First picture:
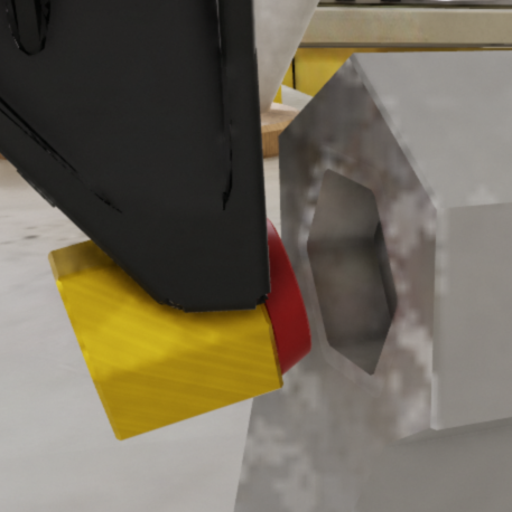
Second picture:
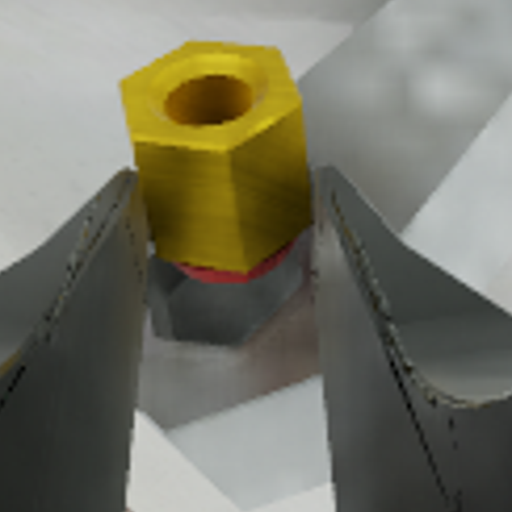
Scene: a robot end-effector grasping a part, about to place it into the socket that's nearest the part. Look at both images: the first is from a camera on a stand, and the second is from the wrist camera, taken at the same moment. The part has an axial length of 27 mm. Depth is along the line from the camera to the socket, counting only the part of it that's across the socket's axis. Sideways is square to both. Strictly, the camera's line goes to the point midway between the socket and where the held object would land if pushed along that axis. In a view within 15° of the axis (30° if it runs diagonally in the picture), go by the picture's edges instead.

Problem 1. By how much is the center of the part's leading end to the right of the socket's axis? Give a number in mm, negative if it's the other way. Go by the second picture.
4.2

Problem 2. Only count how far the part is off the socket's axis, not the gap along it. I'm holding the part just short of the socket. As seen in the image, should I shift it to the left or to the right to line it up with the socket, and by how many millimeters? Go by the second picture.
To the left, 4.2 mm

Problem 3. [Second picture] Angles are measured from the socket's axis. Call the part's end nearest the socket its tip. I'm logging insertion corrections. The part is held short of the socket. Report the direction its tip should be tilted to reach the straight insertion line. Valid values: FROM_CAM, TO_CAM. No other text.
FROM_CAM

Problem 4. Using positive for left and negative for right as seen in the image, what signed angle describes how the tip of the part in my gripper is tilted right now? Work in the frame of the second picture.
17°

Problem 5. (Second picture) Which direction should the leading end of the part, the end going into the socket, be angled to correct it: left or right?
right

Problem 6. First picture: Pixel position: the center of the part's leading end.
[287, 284]

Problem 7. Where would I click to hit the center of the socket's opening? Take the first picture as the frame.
[349, 272]

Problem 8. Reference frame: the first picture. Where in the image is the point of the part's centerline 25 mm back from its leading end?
[97, 343]

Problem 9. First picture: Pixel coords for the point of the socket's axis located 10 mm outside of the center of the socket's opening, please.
[276, 280]

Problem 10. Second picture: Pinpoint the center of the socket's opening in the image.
[219, 273]

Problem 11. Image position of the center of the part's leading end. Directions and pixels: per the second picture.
[231, 239]

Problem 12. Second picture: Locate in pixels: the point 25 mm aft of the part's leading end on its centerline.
[209, 100]

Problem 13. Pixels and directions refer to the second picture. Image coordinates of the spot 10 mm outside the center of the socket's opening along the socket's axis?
[194, 237]

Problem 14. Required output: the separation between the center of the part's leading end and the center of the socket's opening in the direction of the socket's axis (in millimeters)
6.8 mm

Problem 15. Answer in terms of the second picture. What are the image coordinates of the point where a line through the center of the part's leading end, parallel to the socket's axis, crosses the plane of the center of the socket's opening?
[247, 264]

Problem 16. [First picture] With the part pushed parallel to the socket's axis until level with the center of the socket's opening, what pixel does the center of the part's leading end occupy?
[336, 279]

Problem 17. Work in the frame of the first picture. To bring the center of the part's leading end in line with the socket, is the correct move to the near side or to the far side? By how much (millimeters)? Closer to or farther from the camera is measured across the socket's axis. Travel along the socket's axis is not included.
Near side, 4.4 mm

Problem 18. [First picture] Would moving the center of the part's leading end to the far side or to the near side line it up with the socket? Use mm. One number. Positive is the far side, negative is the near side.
-4.4
